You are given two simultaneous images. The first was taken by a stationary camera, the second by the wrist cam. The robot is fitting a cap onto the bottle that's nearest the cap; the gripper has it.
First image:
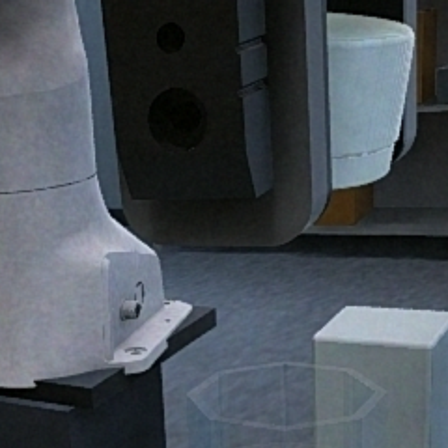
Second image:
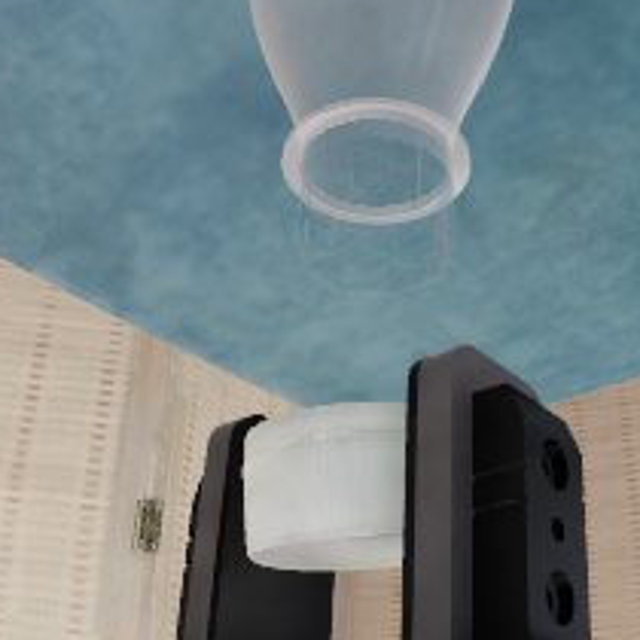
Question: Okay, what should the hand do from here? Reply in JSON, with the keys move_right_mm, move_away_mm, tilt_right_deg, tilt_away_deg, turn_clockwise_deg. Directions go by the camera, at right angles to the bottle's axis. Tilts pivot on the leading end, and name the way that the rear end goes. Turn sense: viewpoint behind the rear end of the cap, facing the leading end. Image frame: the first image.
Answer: {"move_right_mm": 2.2, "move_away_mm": -0.9, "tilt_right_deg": -8, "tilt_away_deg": 4, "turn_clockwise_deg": 0}
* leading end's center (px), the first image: [260, 160]
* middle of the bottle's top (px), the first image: [283, 393]
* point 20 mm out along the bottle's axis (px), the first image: [280, 247]
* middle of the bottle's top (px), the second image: [373, 254]
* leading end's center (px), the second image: [357, 435]
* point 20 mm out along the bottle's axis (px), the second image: [370, 369]
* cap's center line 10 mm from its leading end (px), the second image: [362, 507]
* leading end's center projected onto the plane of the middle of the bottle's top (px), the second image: [363, 247]
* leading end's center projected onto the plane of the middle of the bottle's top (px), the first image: [266, 391]

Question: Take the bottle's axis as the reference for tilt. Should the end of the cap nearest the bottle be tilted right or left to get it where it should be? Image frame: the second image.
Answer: right

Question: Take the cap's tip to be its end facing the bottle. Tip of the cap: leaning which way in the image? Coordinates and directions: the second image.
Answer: Left
